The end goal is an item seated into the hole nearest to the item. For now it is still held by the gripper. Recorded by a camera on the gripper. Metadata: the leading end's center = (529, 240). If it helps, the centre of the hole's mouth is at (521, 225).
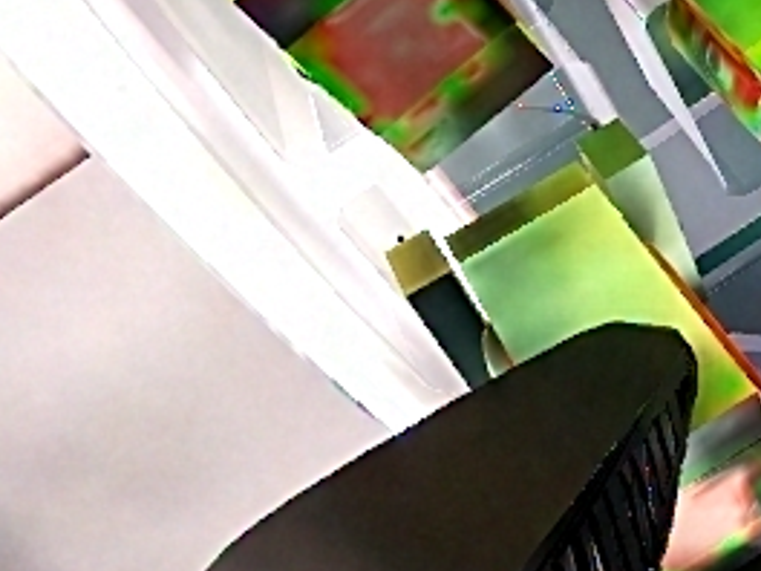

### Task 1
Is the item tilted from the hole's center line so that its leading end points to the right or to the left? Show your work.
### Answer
Leading end at (529, 240)
50 mm back along its center line: (702, 497)
If it were straight, that would be at (679, 509)
The difference has a component of 25.9 px to the right
At about 9.03 px/mm, that's 25.9 / 9.03 = 2.9 mm
Its back end leans asin(2.9 / 50) = 3° that way, so its leading end points to the left
Answer: left
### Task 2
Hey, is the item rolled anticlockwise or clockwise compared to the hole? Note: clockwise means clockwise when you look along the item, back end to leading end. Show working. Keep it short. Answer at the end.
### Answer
Across its leading end, its midline runs from (434, 295) to (623, 184)
Matched to the hole, that would run from (438, 300) to (619, 178)
So it's rolled about 5° clockwise
Answer: clockwise
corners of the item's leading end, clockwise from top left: (395, 236), (595, 121), (648, 241), (469, 347)
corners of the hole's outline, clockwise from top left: (328, 213), (585, 53), (688, 232), (467, 369)
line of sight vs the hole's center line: 43°
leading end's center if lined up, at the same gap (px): (529, 240)
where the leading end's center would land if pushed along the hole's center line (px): (521, 225)
